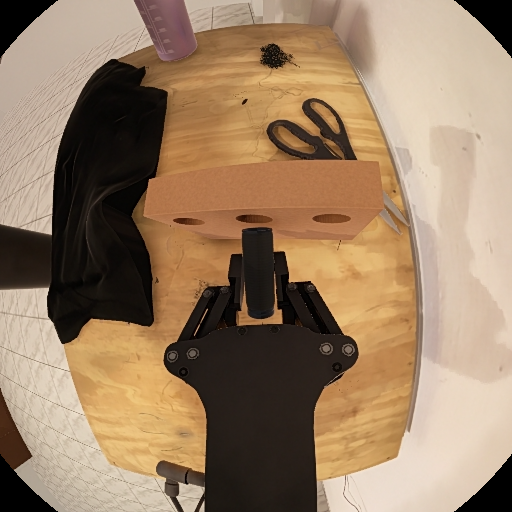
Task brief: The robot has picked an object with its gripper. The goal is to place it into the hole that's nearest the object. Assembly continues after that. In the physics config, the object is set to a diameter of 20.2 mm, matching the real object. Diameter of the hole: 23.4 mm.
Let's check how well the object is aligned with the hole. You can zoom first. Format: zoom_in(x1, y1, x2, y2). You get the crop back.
zoom_in(180, 140, 360, 320)
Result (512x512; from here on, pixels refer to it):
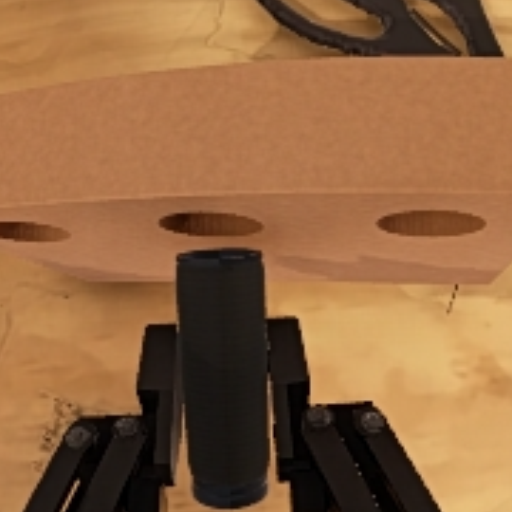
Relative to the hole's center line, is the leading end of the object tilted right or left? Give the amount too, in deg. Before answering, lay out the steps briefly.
Leading end at (219, 253)
50 mm back along its center line: (228, 458)
If it were straight, that would be at (209, 479)
The difference has a component of 20.1 px right
At about 4.31 px/mm, that's 20.1 / 4.31 = 4.7 mm
Its rear end leans asin(4.7 / 50) = 5° that way, so its leading end points left
So: Left, 5°
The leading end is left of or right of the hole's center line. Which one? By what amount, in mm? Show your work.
Leading end at (219, 253), hole at (210, 225)
Gap along the axis ≈ 5.8 mm
Pushed straight in, it lands at (220, 228)
Its miss has a component of 9.5 px right
Scale that way ≈ 4.5 px/mm
Offset = 9.5 / 4.5 = 2.1 mm
So: Right, 2.1 mm
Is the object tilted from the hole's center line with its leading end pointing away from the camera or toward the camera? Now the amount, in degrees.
Toward, 18°
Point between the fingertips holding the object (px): (223, 343)
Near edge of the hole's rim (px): (210, 212)
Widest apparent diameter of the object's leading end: 88 px
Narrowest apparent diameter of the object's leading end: 11 px
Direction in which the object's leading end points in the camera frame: [-0.05, -0.97, -0.24]
